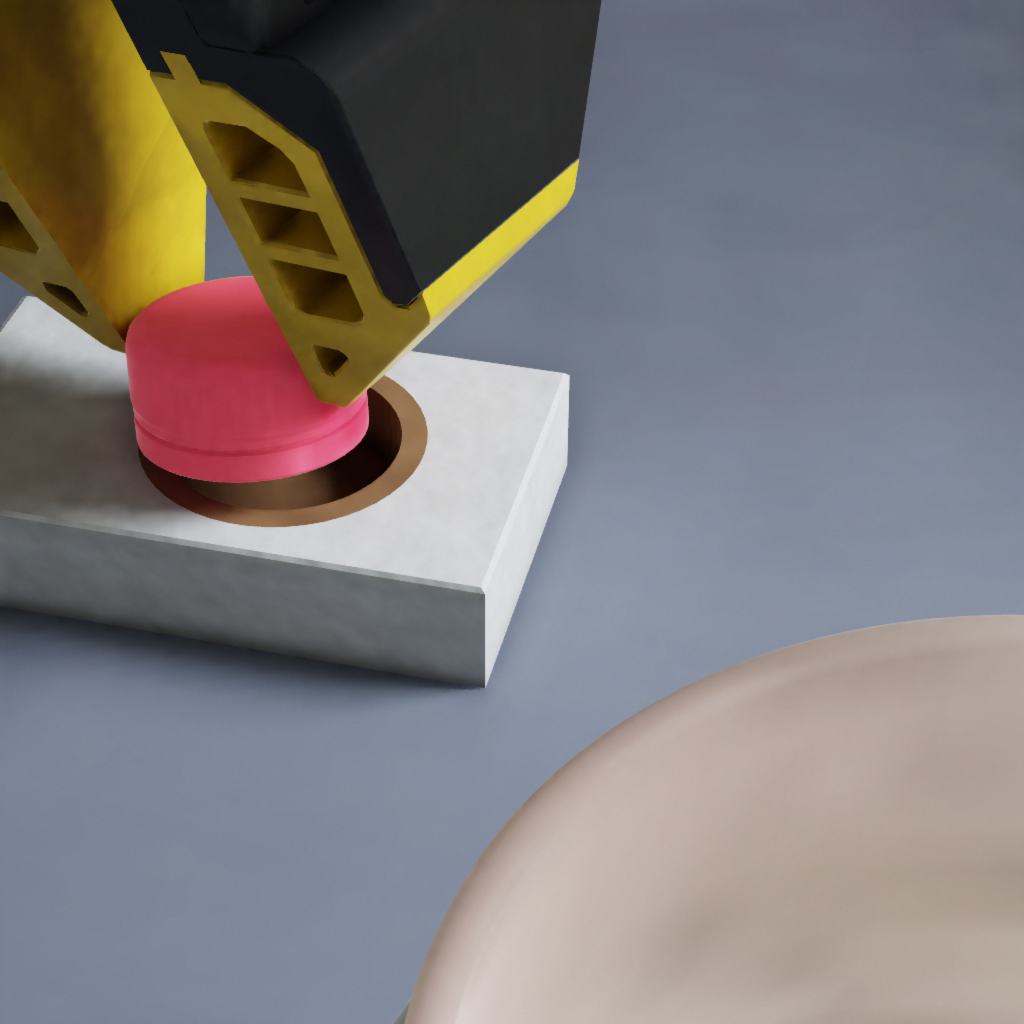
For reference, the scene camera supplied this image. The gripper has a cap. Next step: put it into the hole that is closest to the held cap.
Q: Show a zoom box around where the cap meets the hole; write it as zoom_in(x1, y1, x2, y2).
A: zoom_in(0, 180, 580, 760)
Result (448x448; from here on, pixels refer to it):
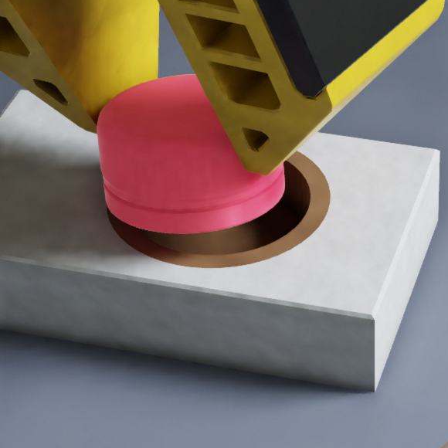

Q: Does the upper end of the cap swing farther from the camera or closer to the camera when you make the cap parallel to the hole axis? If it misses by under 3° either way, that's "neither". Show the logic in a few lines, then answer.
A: Bottom at (195, 192)
10 mm back along its center line: (190, 140)
If it were straight, that would be at (192, 146)
The difference has a component of 5.8 px farther from the camera
At about 3.34 px/mm, that's 5.8 / 3.34 = 1.7 mm
Its upper end leans asin(1.7 / 10) = 10° that way, so its bottom points closer to the camera
Answer: Closer

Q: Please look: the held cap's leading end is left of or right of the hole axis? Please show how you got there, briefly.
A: Bottom at (195, 192), hole at (218, 198)
Gap along the axis ≈ 2.8 mm
Pushed straight in, it lands at (196, 205)
Its miss has a component of 22.6 px left
Scale that way ≈ 5.71 px/mm
Offset = 22.6 / 5.71 = 4.0 mm
Answer: Left

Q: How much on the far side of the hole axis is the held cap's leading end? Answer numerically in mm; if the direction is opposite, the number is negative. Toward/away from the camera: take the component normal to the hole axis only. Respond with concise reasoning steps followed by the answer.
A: Bottom at (195, 192), hole at (218, 198)
Gap along the axis ≈ 2.8 mm
Pushed straight in, it lands at (196, 205)
Its miss has a component of 6.2 px closer to the camera
Scale that way ≈ 3.4 px/mm
Offset = 6.2 / 3.4 = 1.8 mm
Answer: -1.8
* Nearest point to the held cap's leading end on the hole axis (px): (218, 185)
